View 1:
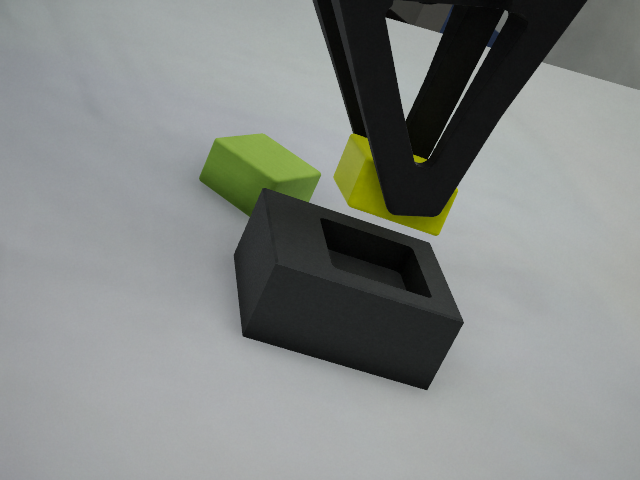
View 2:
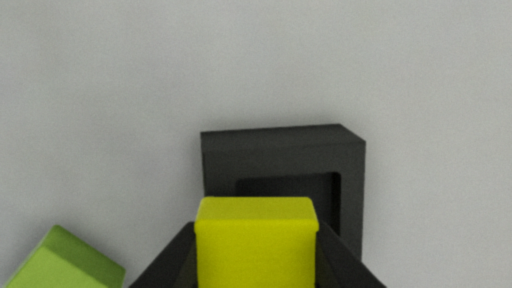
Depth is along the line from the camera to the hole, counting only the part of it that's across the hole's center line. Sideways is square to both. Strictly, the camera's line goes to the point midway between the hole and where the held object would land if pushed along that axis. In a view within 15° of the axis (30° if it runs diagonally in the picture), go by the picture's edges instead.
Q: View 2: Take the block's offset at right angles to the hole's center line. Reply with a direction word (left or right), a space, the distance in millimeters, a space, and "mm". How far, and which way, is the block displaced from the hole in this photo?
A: left 10.5 mm
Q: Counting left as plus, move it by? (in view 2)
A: -10.5 mm
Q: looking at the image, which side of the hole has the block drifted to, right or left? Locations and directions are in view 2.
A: left
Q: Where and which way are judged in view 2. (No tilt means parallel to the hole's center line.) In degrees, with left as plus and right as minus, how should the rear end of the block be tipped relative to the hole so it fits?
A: -8°
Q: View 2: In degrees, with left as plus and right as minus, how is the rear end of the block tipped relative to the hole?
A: +8°
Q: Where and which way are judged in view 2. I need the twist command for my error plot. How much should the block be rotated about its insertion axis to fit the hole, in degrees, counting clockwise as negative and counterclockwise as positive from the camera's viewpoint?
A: 2°
